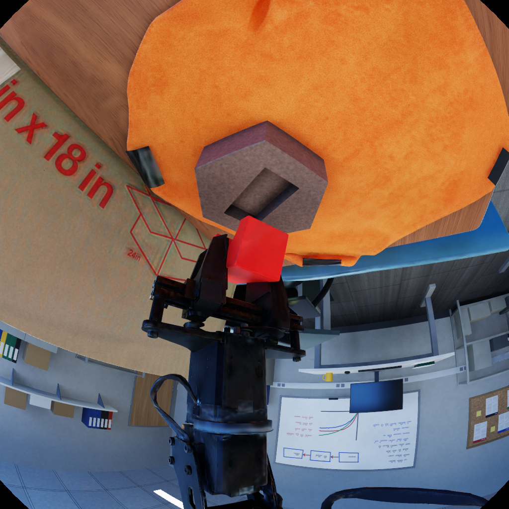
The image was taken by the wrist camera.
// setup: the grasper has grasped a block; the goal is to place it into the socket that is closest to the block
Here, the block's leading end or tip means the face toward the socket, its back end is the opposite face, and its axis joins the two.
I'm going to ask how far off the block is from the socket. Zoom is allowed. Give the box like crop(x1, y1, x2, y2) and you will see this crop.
crop(200, 110, 380, 290)
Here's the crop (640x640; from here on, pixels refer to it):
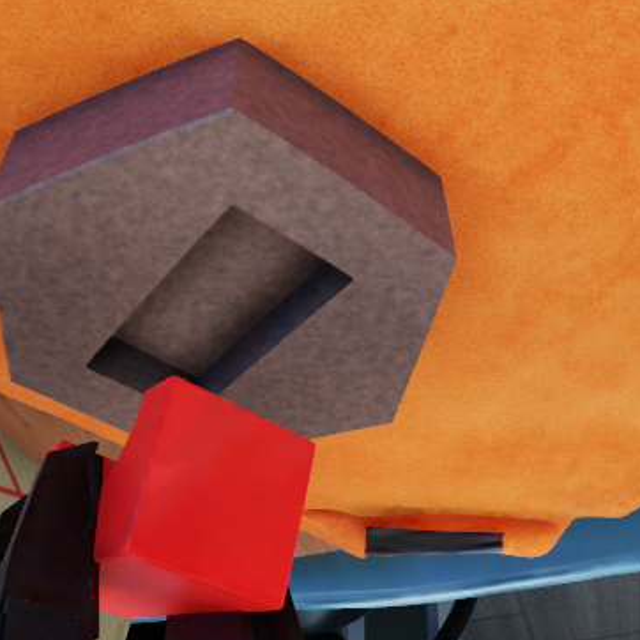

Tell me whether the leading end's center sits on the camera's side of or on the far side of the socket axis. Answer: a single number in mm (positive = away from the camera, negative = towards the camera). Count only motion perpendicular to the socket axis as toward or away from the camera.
2

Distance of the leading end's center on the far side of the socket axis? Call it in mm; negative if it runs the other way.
2

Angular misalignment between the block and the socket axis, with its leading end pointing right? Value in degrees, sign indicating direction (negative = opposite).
7

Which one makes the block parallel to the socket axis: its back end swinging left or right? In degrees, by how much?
Right, 7°

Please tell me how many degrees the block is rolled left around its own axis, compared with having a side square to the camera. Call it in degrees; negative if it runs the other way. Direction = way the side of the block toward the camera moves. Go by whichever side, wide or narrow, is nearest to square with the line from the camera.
-24

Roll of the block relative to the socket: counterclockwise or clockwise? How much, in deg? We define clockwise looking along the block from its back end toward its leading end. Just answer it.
0°

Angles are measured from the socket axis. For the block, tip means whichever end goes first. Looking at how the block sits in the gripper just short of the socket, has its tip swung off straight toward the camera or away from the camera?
Its tip has swung 15° toward the camera.

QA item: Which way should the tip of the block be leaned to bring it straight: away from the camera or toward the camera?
The tip should be leaned 15° away from the camera.
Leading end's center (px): (165, 445)
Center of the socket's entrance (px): (209, 324)
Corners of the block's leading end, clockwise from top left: (44, 448), (173, 372), (319, 442), (159, 494)
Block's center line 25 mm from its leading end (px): (132, 570)
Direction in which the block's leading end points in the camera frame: [0.23, -0.93, 0.28]
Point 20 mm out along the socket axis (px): (200, 397)
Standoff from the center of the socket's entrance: 31 mm
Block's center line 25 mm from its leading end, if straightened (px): (149, 561)
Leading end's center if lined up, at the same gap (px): (195, 443)
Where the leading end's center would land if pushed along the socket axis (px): (181, 327)
